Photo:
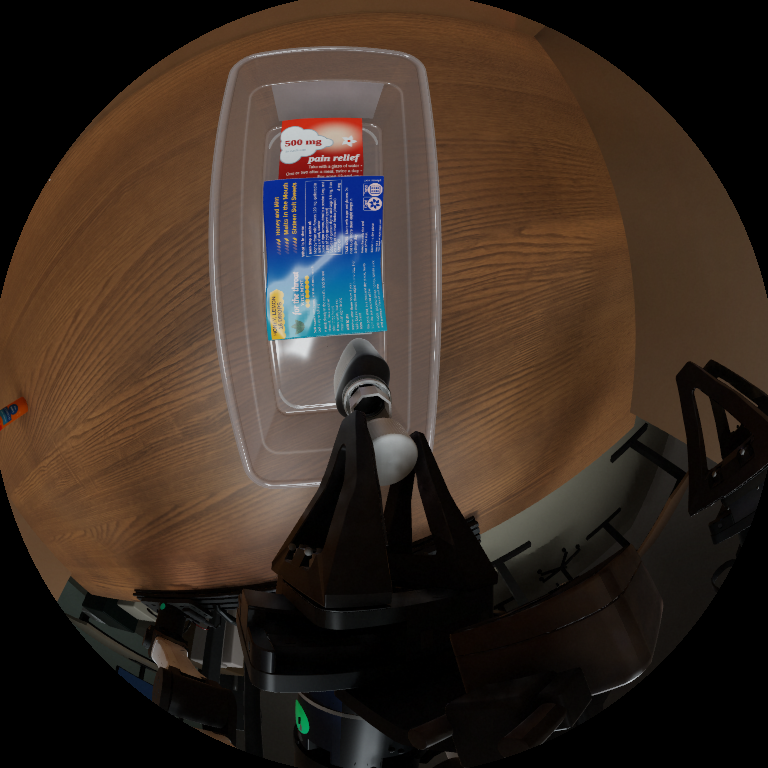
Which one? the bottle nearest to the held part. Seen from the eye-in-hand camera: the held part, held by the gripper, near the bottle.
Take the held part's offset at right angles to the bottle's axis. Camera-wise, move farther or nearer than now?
Nearer
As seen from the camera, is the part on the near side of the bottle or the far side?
far
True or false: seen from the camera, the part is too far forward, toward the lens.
False
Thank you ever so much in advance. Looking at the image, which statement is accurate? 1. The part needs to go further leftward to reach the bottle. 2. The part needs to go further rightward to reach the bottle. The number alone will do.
2
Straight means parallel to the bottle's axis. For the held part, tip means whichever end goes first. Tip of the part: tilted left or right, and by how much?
Left by 6.5°
